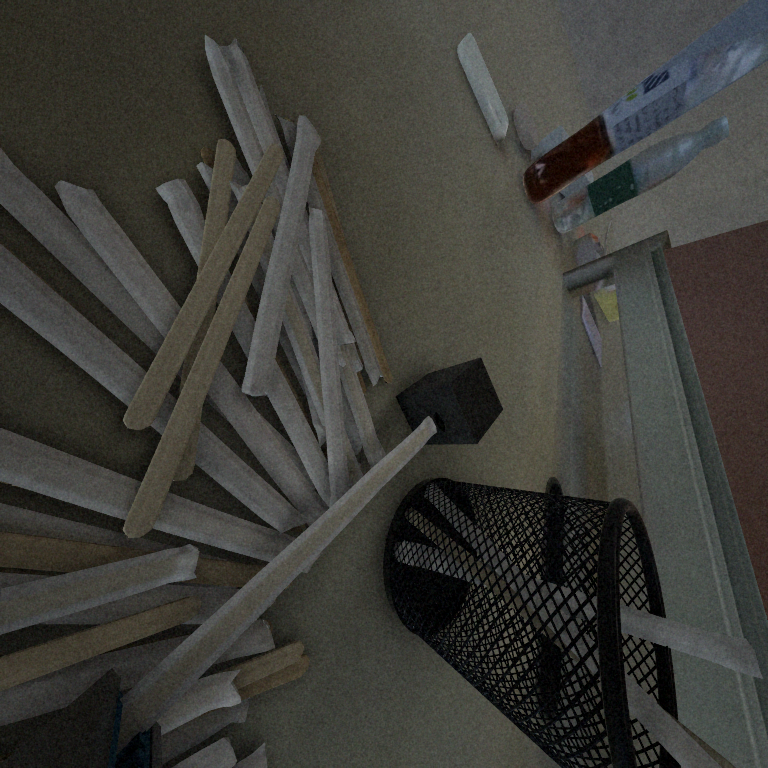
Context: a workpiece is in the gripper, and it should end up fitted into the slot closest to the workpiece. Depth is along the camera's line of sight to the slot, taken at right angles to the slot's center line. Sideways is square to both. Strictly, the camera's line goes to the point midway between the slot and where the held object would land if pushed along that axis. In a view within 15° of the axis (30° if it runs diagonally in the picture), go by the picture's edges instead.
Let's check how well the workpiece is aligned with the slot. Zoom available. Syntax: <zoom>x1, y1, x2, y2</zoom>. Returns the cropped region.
<zoom>380, 370, 480, 470</zoom>
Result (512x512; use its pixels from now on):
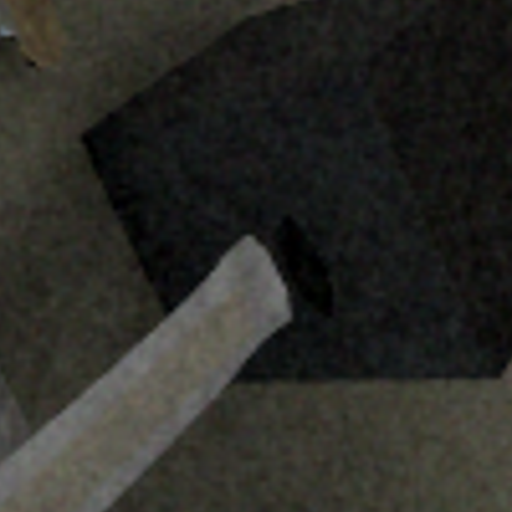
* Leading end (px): (272, 273)
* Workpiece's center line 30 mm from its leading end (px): (97, 442)
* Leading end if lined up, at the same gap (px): (269, 301)
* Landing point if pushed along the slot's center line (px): (308, 239)
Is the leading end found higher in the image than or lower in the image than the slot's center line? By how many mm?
Higher, 1.9 mm
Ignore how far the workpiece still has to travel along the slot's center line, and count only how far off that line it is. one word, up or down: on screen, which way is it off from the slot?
up
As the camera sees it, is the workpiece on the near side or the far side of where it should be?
the near side
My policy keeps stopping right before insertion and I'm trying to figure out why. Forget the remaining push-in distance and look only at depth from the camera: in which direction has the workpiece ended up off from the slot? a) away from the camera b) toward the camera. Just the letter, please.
b
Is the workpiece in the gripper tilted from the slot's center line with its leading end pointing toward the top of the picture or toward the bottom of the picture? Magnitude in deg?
0 degrees
